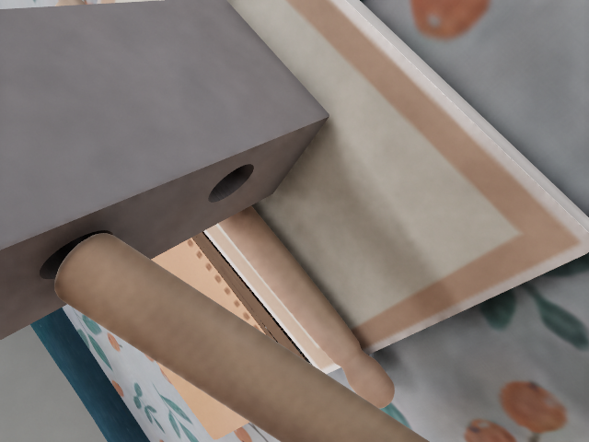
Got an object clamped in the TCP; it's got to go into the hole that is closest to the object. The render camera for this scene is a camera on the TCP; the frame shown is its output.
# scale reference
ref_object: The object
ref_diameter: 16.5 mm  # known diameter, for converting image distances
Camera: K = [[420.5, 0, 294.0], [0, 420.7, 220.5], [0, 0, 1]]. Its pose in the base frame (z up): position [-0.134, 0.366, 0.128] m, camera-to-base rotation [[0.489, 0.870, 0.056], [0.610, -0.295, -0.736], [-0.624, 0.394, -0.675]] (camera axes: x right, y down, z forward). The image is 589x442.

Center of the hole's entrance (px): (78, 254)
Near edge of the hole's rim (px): (69, 242)
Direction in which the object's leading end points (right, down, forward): [-0.83, -0.55, -0.02]
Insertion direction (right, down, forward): [-0.64, -0.76, 0.15]
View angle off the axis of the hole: 69°
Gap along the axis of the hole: 2.7 mm
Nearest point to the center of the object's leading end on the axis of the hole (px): (85, 263)
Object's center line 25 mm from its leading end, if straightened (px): (140, 350)
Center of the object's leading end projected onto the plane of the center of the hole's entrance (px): (65, 246)
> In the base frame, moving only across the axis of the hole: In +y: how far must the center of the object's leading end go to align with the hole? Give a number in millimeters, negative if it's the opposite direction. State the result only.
-7.1
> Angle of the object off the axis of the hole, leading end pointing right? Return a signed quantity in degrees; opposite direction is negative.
-19
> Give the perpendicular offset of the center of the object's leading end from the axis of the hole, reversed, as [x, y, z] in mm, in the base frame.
[2.0, -7.1, -3.6]
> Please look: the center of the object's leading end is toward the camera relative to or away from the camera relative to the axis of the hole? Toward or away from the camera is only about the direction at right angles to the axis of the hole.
Toward
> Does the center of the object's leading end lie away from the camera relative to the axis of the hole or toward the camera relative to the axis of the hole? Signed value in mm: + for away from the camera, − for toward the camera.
-8.1
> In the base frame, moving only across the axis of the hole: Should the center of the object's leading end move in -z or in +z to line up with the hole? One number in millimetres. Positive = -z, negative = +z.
3.6
